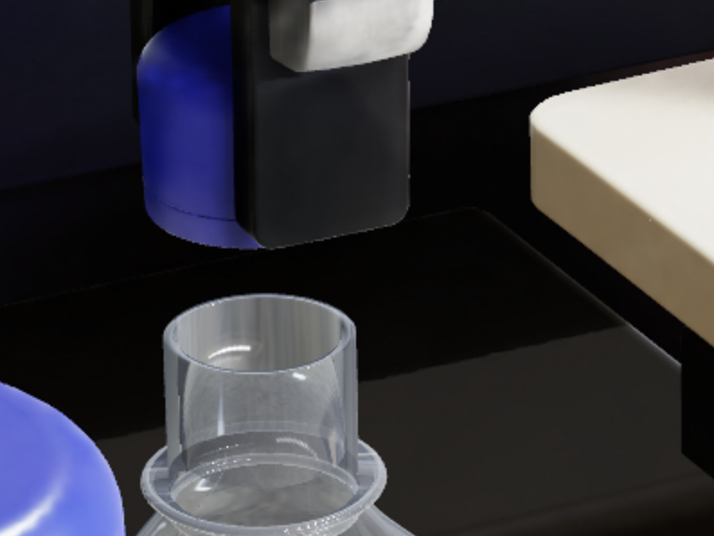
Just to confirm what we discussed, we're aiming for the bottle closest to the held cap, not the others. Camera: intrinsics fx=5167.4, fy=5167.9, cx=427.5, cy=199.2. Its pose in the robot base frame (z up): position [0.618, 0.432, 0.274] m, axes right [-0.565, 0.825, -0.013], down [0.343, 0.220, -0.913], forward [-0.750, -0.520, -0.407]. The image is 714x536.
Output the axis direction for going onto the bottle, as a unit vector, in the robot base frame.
[0.00, 0.00, -1.00]
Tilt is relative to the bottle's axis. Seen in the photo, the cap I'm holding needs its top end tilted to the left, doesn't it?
No
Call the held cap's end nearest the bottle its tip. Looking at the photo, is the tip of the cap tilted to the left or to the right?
To the right.
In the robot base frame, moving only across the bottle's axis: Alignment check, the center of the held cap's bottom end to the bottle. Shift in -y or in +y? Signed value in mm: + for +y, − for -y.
+0.1
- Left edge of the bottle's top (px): (162, 337)
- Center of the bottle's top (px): (259, 334)
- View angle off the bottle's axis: 64°
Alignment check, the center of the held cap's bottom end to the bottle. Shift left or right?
Left
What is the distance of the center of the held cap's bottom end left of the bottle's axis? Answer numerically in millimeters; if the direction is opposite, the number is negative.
-1.0
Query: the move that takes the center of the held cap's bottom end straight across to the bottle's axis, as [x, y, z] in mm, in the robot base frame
[1.8, 0.1, 0.0]
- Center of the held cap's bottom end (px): (262, 197)
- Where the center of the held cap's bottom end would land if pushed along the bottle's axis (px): (266, 329)
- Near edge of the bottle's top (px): (260, 377)
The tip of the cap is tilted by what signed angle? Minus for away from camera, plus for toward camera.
-2°
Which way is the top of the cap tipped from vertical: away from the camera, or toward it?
toward
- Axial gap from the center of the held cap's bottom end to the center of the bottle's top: 18.9 mm
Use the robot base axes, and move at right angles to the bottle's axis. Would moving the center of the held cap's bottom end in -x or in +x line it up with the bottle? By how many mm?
+x, 1.8 mm
